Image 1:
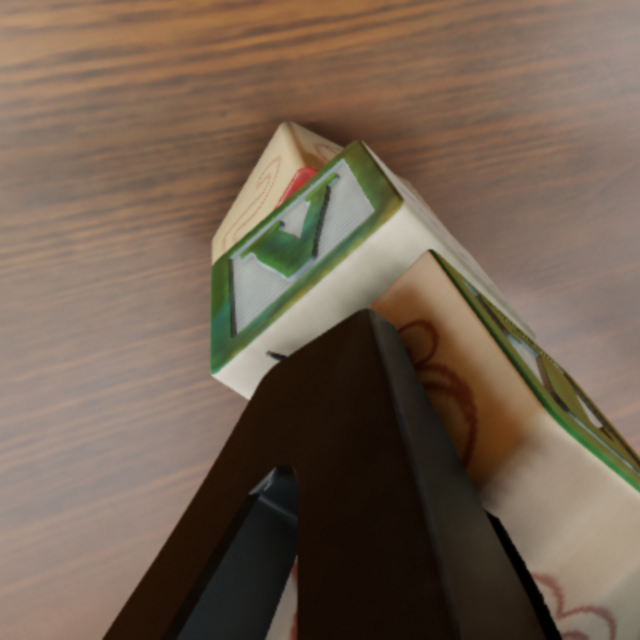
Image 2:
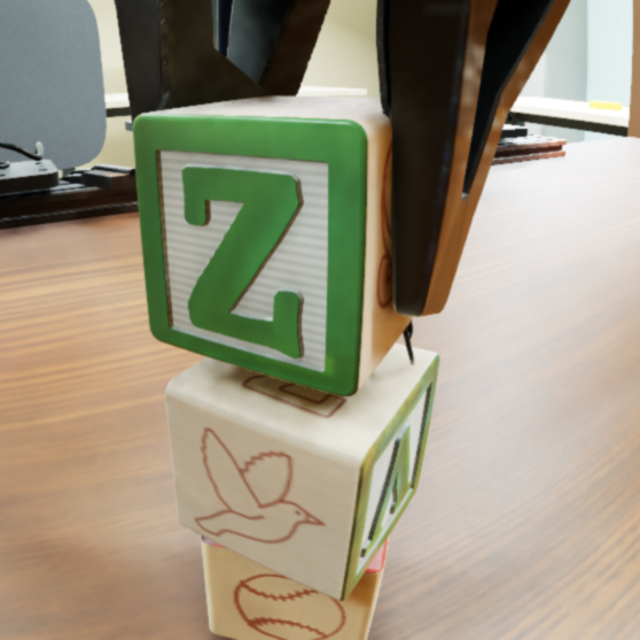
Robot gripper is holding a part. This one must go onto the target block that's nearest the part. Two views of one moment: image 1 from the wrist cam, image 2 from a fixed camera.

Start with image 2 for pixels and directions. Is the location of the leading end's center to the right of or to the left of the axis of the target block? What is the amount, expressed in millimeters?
Left, 2 mm
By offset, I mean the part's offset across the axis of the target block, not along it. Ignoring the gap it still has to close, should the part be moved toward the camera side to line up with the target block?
Yes
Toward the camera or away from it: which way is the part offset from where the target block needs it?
Away
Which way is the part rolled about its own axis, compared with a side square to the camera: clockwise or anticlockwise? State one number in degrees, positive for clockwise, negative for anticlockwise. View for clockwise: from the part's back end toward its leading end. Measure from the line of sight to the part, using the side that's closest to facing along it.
28
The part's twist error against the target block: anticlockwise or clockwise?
The twist error is anticlockwise.
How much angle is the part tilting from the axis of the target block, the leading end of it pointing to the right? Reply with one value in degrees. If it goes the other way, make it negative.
1
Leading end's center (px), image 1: [415, 405]
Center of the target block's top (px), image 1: [393, 359]
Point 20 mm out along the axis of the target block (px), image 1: [441, 472]
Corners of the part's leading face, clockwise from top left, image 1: [219, 443], [426, 241], [570, 374], [407, 543]
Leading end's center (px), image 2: [299, 322]
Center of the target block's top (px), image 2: [310, 368]
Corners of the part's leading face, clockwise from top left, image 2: [149, 339], [263, 270], [430, 301], [356, 403]
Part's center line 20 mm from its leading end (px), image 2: [299, 184]
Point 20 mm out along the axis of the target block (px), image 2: [314, 236]
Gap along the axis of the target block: 7 mm
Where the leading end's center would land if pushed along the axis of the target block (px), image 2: [298, 362]
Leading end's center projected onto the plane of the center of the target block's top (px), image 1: [402, 372]
